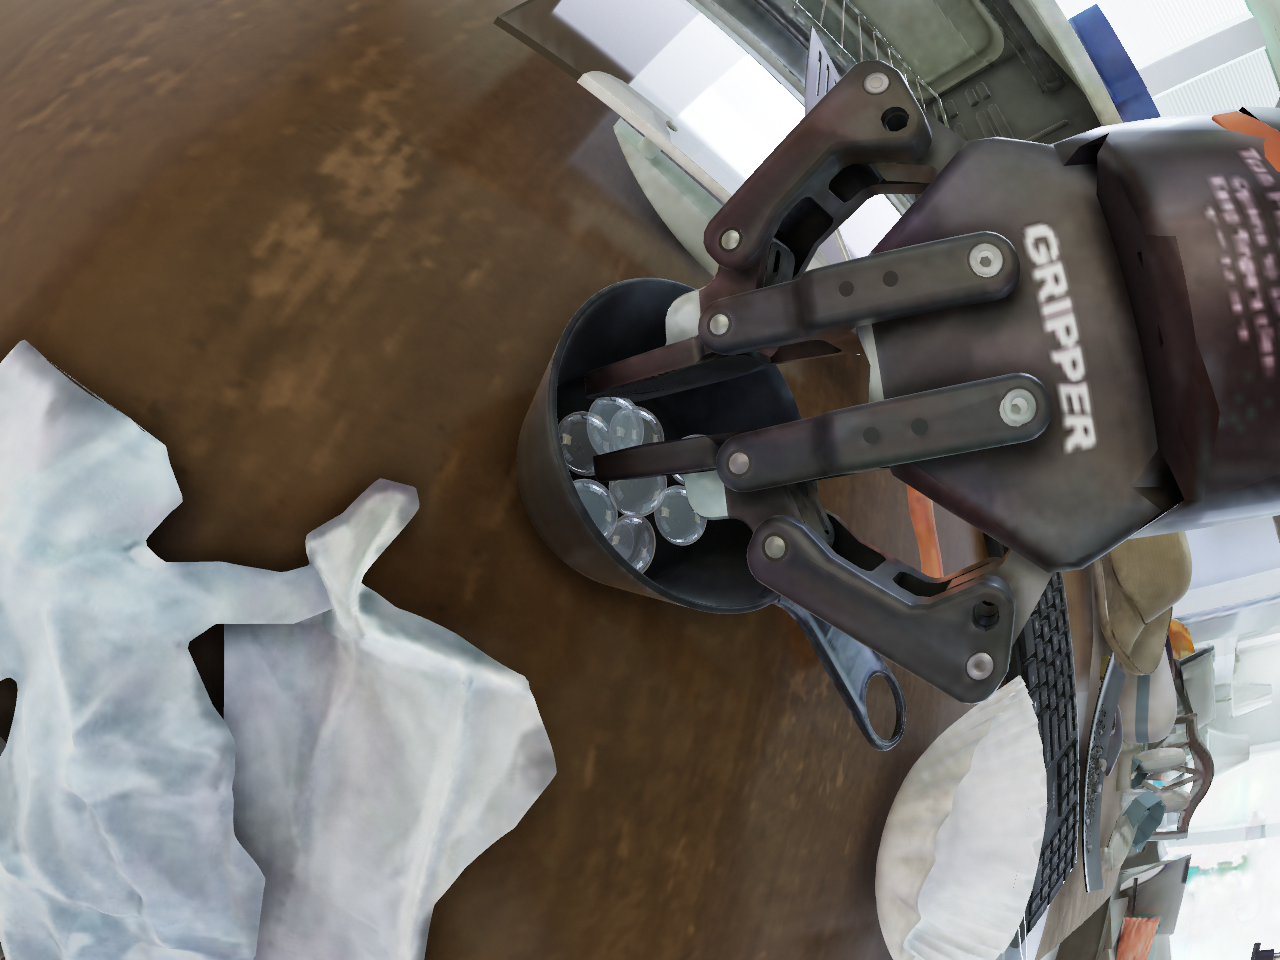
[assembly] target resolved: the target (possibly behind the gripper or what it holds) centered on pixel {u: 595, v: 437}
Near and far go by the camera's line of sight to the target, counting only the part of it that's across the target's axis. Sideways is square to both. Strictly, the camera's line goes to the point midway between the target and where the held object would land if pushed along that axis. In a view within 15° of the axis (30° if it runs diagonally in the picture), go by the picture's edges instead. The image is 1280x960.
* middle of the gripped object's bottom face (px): (606, 429)
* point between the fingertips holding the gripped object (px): (613, 428)
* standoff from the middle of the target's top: 5.3 mm

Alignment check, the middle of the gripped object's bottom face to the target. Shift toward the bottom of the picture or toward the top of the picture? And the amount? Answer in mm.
0.2 mm down
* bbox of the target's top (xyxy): [577, 418, 612, 456]
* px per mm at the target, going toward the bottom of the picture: 3.5

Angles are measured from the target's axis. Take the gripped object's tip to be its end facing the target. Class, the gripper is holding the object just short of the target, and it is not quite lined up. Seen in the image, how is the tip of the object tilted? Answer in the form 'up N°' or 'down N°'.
up 12.2°

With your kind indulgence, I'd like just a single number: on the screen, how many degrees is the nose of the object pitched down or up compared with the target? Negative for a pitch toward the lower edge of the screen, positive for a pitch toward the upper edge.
+12.2°

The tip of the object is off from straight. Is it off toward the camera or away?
toward
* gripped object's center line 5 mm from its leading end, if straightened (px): (616, 424)
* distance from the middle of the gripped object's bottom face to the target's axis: 0.6 mm
